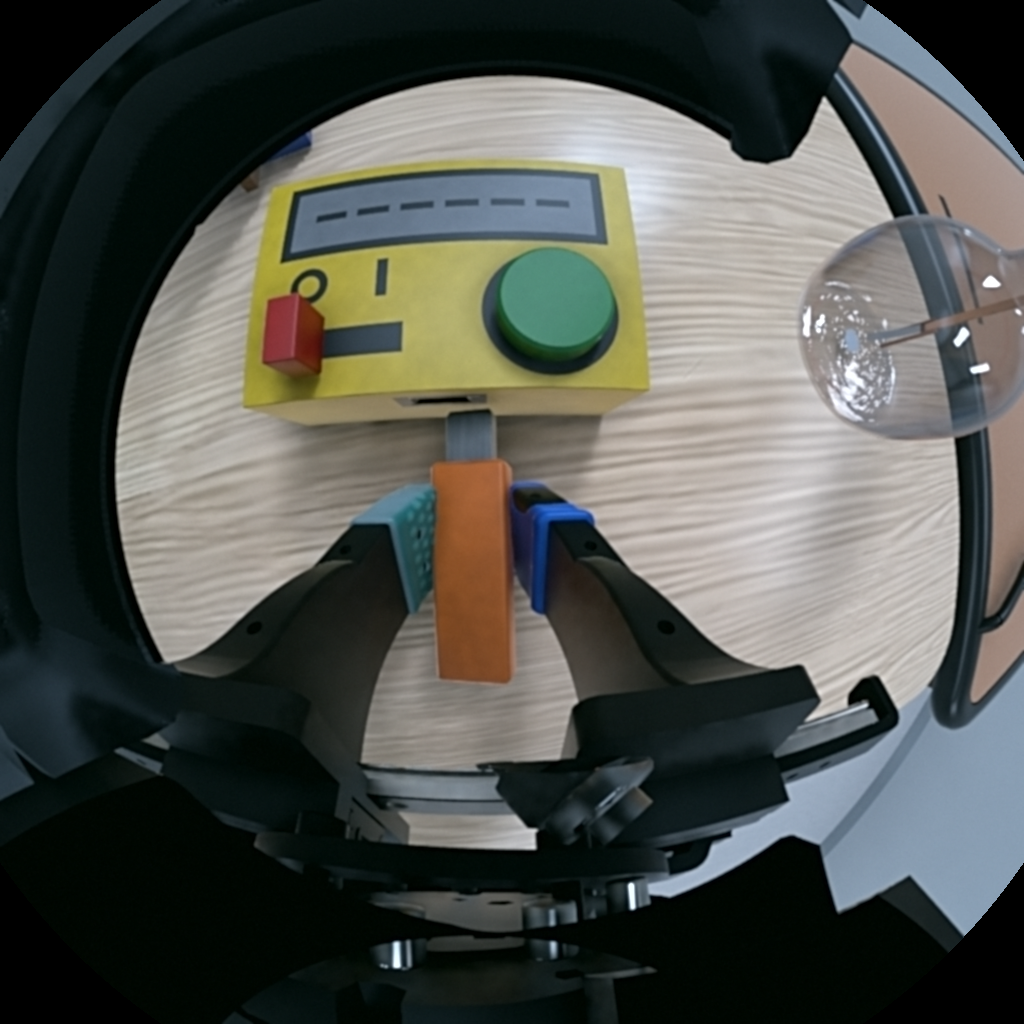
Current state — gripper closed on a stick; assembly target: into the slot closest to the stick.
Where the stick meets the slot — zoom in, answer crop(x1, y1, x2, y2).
crop(340, 360, 600, 620)
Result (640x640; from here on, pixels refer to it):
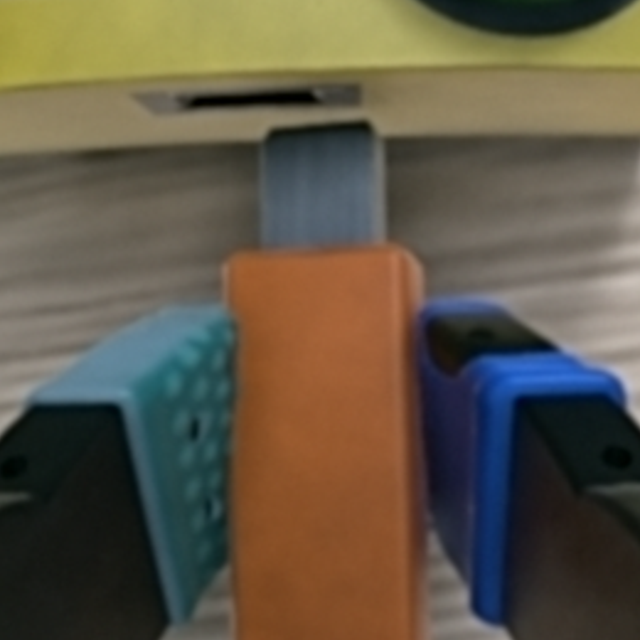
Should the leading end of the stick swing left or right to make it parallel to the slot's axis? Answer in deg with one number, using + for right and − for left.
-1
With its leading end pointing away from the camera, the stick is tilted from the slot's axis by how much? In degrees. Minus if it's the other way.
7
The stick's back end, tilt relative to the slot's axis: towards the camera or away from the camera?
towards
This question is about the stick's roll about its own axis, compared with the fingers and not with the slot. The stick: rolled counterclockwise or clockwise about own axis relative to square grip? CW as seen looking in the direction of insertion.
counterclockwise
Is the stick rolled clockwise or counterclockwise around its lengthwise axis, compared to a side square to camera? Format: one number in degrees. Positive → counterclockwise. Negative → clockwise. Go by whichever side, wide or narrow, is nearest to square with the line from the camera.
16
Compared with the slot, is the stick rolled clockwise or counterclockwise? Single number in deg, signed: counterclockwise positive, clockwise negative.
14
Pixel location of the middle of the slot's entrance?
[250, 99]
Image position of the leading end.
[322, 126]
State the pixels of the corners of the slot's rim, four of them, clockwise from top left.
[177, 96], [316, 90], [319, 103], [189, 108]
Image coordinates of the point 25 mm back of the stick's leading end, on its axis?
[325, 355]
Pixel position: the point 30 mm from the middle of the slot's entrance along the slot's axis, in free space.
[257, 377]
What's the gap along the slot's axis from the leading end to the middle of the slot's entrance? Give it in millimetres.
3.0 mm
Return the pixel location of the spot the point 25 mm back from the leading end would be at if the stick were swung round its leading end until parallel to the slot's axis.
[328, 355]
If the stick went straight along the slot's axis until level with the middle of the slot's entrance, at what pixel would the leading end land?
[322, 100]
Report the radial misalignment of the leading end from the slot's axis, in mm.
7.9
